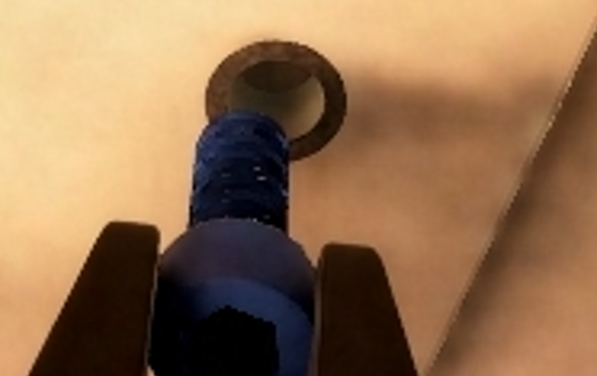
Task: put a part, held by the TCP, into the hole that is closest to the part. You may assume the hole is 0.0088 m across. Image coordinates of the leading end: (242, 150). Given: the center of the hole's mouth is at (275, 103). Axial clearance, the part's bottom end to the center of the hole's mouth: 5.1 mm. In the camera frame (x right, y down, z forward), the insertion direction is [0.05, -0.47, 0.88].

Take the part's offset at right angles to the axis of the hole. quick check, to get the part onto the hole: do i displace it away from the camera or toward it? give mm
toward the camera, 1.8 mm
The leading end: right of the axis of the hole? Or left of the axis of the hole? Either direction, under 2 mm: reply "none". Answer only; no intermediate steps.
left
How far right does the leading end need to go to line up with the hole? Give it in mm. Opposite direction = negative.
2.9
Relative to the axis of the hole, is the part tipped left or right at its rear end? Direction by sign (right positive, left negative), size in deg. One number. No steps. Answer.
-0.6
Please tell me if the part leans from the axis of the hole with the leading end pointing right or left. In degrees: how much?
right, 0.6°
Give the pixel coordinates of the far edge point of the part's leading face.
(242, 190)
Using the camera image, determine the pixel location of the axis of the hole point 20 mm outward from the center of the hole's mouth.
(276, 229)
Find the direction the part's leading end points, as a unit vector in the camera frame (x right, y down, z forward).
[0.06, -0.47, 0.88]
